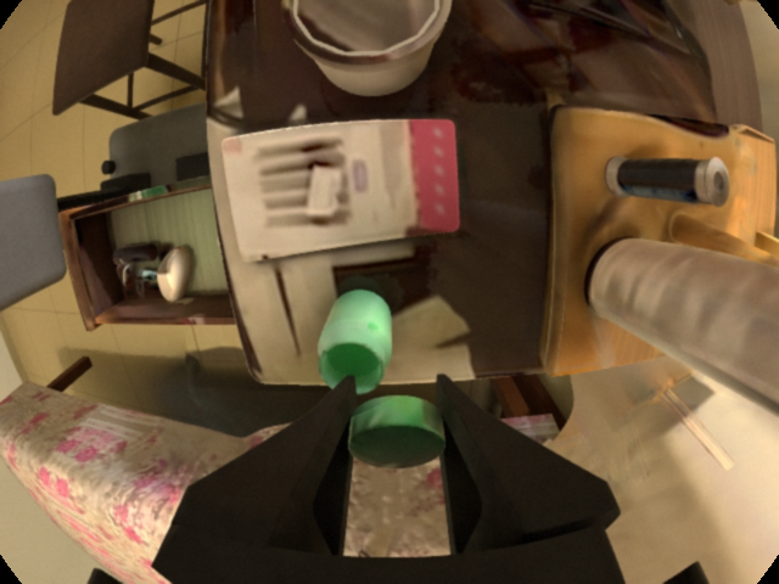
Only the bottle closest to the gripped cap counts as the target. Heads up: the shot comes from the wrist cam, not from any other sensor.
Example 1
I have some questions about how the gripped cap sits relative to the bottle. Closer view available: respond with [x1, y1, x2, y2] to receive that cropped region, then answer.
[300, 250, 540, 490]
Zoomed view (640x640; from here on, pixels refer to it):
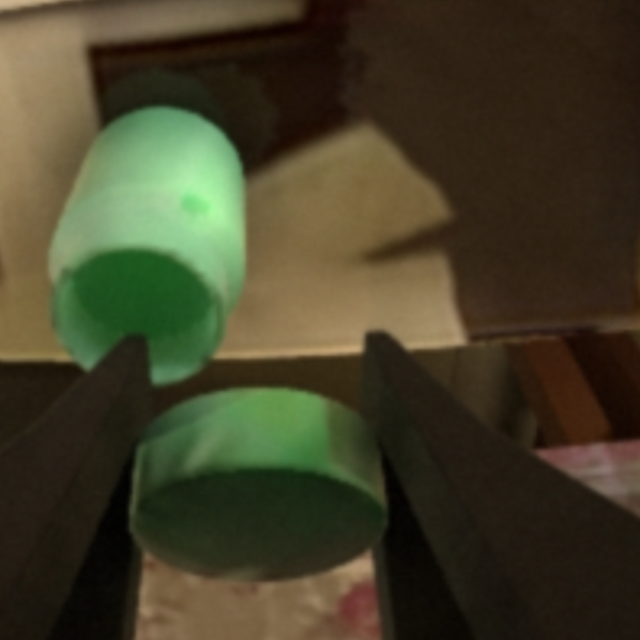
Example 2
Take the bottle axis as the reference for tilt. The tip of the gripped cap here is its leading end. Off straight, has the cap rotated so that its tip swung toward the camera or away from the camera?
Toward the camera
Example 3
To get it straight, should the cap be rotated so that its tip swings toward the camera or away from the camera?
Away from the camera
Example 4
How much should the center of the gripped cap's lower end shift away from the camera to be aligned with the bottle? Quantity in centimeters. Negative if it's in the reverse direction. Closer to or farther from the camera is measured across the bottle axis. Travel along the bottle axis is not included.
-0.51
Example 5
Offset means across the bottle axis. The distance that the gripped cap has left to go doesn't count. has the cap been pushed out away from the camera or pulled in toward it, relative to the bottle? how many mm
pushed out away from the camera, 5.1 mm
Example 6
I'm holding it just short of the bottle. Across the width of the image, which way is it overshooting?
To the right.
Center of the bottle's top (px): (136, 320)
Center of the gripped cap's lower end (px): (257, 456)
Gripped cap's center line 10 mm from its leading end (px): (258, 527)
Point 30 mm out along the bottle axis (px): (109, 470)
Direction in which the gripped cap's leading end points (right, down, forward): [0.00, -0.57, 0.82]
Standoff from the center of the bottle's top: 2.03 cm
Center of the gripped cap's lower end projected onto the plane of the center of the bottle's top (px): (254, 358)
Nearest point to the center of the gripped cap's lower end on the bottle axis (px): (119, 414)
